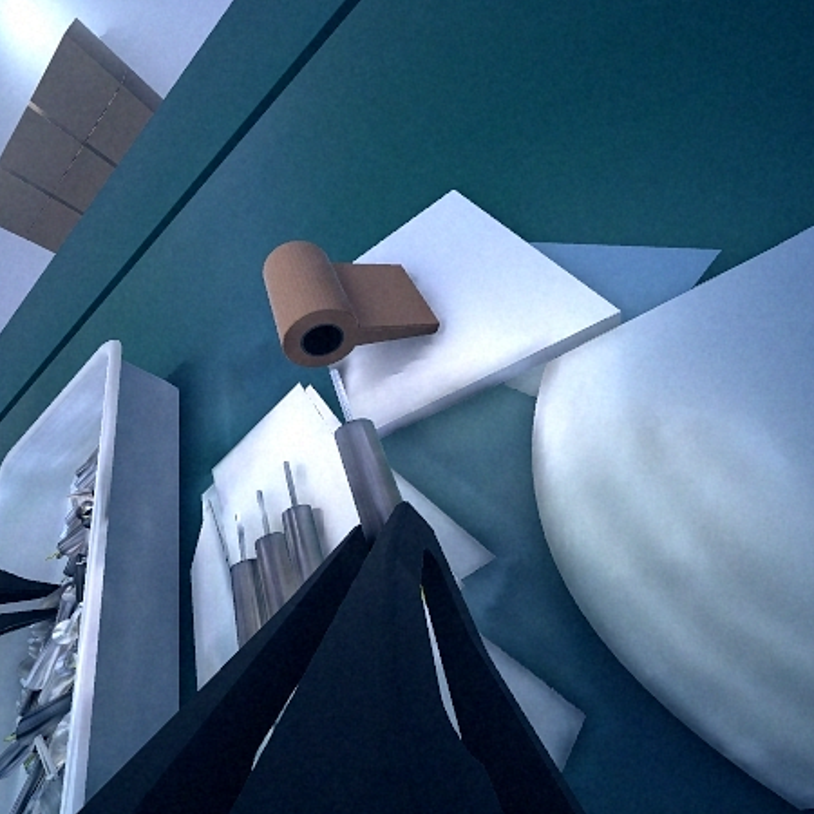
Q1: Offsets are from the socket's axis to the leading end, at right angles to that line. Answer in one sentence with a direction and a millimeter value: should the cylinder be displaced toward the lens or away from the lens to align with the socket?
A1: It should be displaced 2.2 mm toward the lens.
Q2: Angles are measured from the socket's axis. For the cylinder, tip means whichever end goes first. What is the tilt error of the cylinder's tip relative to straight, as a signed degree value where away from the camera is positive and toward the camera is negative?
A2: -2.1°
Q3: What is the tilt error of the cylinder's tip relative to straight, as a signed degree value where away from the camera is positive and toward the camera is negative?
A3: -2.1°
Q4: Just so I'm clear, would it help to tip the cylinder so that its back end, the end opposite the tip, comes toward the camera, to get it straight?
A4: Yes
